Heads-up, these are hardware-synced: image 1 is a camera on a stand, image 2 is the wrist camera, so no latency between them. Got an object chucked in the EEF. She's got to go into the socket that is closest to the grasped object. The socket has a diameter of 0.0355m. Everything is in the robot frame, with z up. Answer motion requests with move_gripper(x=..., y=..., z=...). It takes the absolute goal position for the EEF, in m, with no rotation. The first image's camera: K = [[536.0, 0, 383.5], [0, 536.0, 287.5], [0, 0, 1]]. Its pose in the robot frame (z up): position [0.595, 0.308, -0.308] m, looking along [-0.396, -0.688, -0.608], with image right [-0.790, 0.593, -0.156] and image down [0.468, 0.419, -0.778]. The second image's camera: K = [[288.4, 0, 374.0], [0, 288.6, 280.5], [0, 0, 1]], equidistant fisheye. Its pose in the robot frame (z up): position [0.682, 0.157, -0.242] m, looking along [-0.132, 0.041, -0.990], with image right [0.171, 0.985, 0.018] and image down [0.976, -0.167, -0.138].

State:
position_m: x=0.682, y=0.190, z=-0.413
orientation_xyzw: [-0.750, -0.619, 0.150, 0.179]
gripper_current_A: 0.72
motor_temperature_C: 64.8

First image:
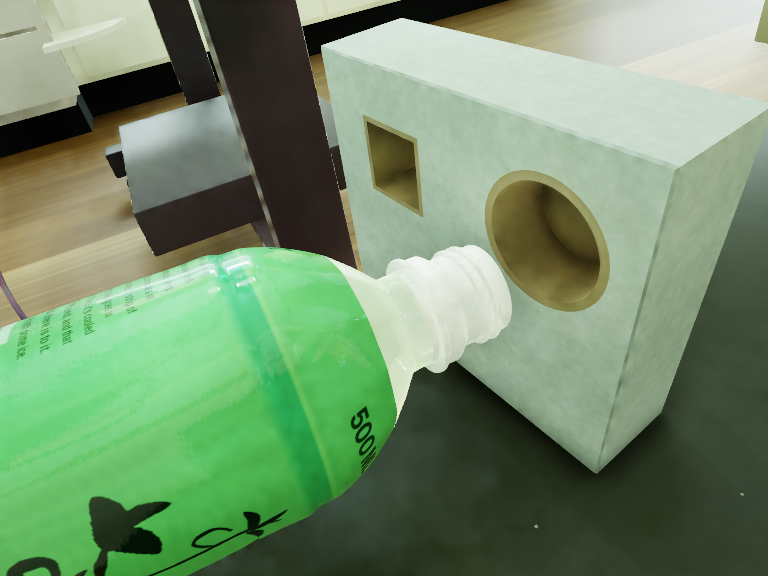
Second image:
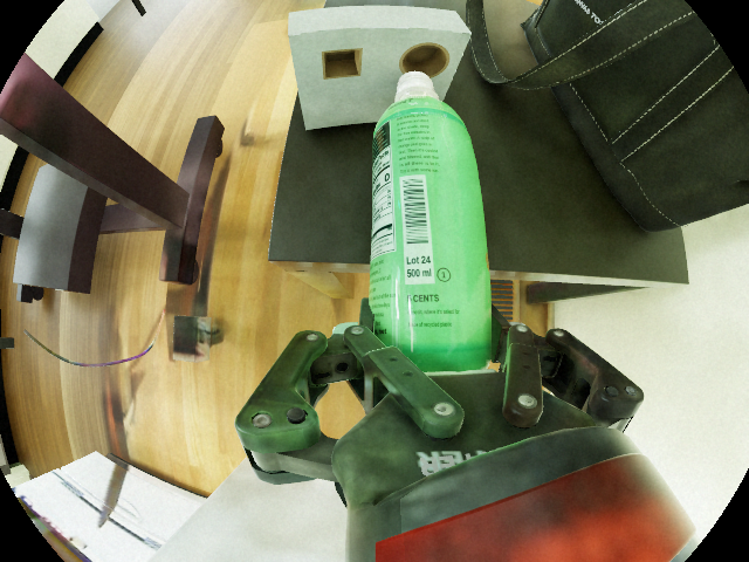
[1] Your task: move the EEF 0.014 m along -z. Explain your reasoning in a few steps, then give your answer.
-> Now at x=0.682, y=0.190, z=-0.413
Move by x=0.000, y=0.000, z=-0.014
x: 0.682 + 0.000 = 0.682
y: 0.190 + 0.000 = 0.190
z: -0.413 - 0.014 = -0.427
Final answer: move_gripper(x=0.682, y=0.190, z=-0.427)
